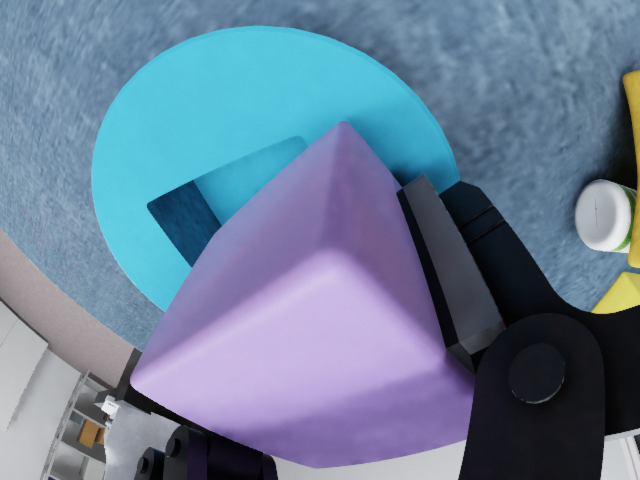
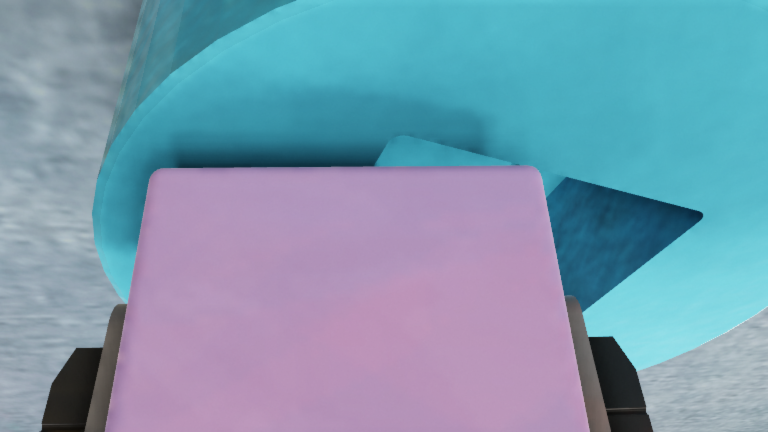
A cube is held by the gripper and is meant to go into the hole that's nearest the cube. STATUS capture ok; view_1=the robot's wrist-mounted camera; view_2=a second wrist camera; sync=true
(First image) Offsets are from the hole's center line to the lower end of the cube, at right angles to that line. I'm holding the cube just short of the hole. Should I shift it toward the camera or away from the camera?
I should shift it away from the camera.
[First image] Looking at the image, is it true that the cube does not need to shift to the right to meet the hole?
Yes
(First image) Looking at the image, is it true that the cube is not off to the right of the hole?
No
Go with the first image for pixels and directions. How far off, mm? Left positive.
-23 mm
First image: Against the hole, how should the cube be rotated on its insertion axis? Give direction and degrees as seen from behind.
Clockwise 21°
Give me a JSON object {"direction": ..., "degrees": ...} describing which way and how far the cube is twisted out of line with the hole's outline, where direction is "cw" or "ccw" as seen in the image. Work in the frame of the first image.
{"direction": "ccw", "degrees": 21}
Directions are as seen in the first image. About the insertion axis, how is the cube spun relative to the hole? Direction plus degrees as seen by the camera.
CCW 21°
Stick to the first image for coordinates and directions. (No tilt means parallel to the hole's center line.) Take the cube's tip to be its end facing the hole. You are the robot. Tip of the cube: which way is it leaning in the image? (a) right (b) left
a
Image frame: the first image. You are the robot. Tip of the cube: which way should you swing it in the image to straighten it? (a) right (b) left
b
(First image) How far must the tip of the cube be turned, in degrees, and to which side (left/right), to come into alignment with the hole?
3 degrees, left
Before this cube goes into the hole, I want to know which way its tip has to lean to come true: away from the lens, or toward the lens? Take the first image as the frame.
Toward the lens
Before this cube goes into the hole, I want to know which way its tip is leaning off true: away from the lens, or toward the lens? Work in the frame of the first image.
Away from the lens
